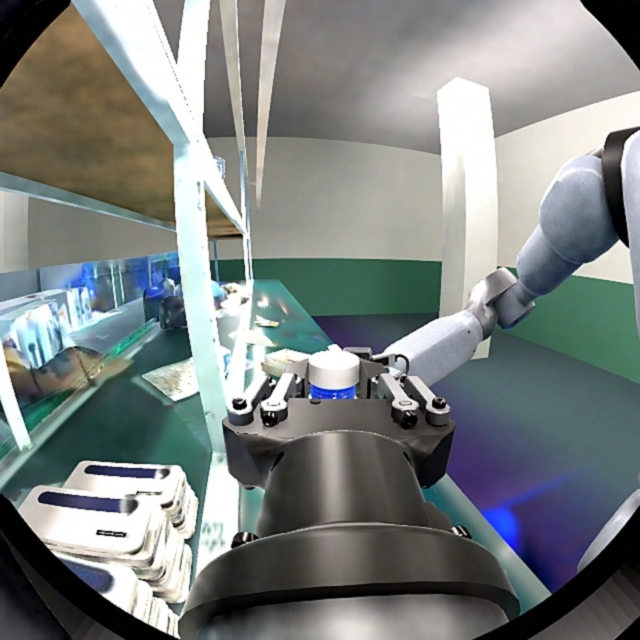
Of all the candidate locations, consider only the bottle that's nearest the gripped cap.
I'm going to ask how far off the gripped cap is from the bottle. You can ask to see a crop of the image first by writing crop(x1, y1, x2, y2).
crop(290, 340, 390, 440)
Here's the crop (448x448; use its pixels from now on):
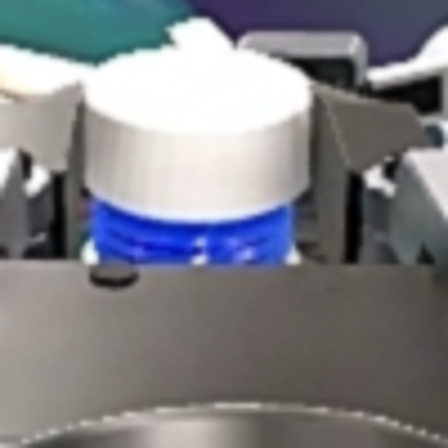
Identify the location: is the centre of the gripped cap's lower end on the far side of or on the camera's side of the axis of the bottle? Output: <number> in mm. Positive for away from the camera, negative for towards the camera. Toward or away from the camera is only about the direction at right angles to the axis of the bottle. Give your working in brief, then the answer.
Leading end at (195, 172), bottle at (192, 185)
Gap along the axis ≈ 1.6 mm
Pushed straight on, it lands at (195, 181)
Its miss has a component of 4.0 px away from the camera
Scale that way ≈ 2.39 px/mm
Offset = 4.0 / 2.39 = 1.7 mm
Answer: 1.7
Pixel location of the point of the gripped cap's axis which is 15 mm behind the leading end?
(197, 83)
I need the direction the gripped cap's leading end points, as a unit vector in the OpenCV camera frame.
[-0.01, 0.97, 0.23]
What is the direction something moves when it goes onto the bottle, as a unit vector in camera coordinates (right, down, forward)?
[-0.01, 0.98, 0.20]
